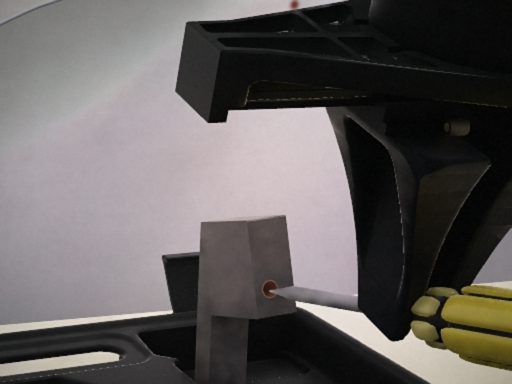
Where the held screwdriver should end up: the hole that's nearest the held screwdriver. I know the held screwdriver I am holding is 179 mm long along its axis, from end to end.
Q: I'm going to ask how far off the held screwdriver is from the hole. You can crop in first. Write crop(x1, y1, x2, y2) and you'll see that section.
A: crop(220, 240, 320, 340)
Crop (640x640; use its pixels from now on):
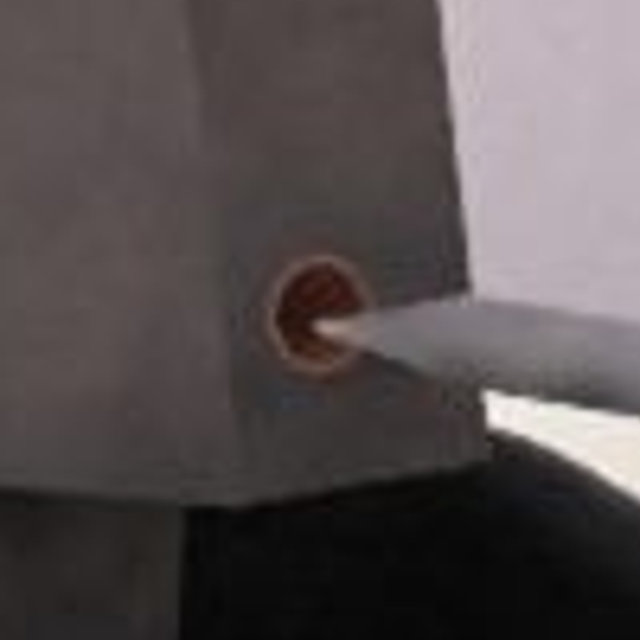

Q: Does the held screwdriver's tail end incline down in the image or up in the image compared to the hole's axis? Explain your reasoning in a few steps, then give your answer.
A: Leading end at (356, 322)
20 mm back along its center line: (545, 354)
If it were straight, that would be at (549, 332)
The difference has a component of 21.6 px down in the image
At about 19.12 px/mm, that's 21.6 / 19.12 = 1.1 mm
Its tail end leans asin(1.1 / 20) = 3° that way, so its leading end points up in the image
Final answer: Down

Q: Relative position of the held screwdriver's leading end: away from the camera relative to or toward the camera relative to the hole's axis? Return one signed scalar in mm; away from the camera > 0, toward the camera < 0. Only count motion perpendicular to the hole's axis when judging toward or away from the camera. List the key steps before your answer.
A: Leading end at (356, 322), hole at (320, 313)
Gap along the axis ≈ 7.2 mm
Pushed straight in, it lands at (290, 319)
Its miss has a component of 29.6 px toward the camera
Scale that way ≈ 15.67 px/mm
Offset = 29.6 / 15.67 = 1.9 mm
Final answer: -1.9
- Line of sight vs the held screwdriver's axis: 30 degrees
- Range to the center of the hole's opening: 48.0 cm
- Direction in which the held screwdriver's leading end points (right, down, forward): [-0.48, -0.02, 0.88]
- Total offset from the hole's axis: 1.9 mm
